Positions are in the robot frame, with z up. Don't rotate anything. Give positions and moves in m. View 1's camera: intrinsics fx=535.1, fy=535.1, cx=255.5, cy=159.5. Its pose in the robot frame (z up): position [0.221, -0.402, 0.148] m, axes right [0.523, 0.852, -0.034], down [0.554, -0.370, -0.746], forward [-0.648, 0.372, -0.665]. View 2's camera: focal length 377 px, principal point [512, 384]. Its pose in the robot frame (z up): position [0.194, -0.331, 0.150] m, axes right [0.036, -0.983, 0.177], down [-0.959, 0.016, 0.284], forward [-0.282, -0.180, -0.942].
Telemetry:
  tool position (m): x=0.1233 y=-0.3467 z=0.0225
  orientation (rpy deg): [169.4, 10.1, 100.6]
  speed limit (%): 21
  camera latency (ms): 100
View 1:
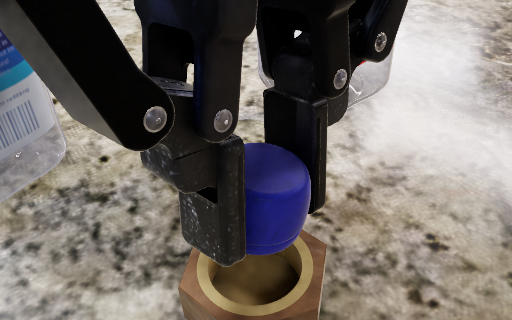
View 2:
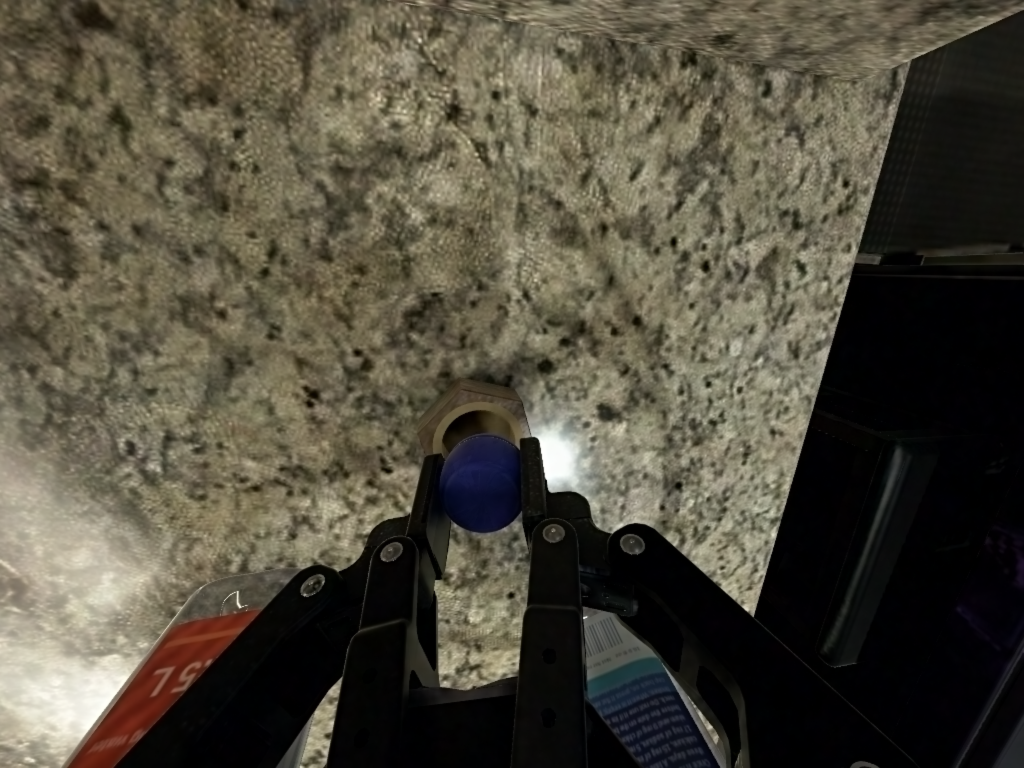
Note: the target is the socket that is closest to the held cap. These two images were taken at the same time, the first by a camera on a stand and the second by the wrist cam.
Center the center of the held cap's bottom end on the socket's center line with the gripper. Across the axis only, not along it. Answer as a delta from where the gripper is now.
x=-0.0016 y=0.0007 z=0.0000
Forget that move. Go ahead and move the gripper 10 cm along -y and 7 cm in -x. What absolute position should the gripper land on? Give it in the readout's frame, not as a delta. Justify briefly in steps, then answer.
Now at x=0.1233 y=-0.3467 z=0.0225
Move by x=-0.0700 y=-0.1000 z=0.0000
x: 0.1233 - 0.0700 = 0.0533
y: -0.3467 - 0.1000 = -0.4467
z: 0.0225 + 0.0000 = 0.0225
Final answer: x=0.0533 y=-0.4467 z=0.0225
